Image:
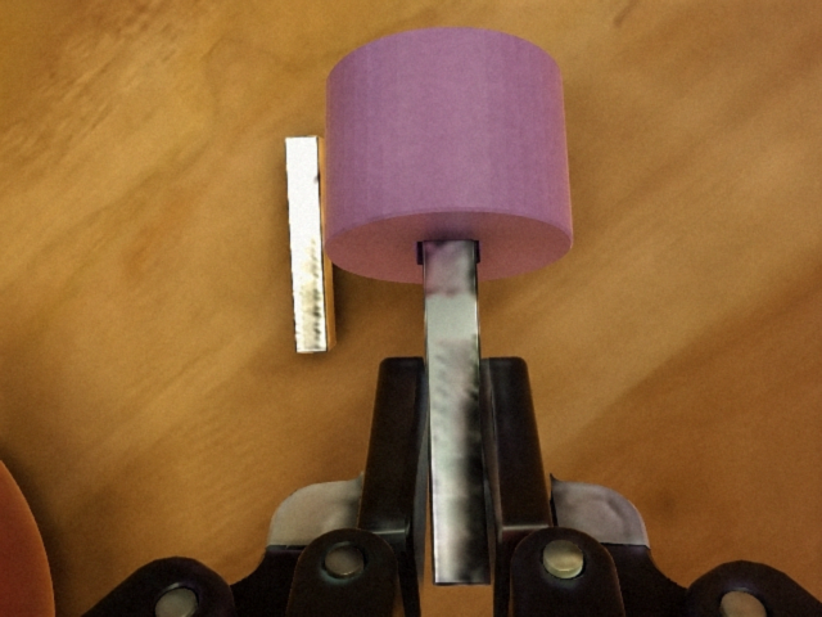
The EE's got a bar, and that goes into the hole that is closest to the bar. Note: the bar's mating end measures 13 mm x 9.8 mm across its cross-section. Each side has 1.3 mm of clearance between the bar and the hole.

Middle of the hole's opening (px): (448, 252)
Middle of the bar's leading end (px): (449, 250)
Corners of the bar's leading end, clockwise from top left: (421, 239), (476, 237), (475, 261), (425, 262)
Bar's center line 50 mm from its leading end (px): (454, 538)
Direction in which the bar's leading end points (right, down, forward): [0.00, -0.97, 0.26]
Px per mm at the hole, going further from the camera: 1.5
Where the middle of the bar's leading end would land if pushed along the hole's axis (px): (449, 243)
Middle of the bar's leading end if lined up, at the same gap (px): (448, 259)
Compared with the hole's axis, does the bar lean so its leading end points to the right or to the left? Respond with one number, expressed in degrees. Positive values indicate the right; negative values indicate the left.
0.8
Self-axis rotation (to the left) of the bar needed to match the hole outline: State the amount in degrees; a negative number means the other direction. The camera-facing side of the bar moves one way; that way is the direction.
-0.8
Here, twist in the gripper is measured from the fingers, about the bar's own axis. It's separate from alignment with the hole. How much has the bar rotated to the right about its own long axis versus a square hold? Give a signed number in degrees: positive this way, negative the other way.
-0.6
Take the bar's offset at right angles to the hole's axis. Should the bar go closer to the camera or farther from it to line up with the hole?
Farther
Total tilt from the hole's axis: 2.2°
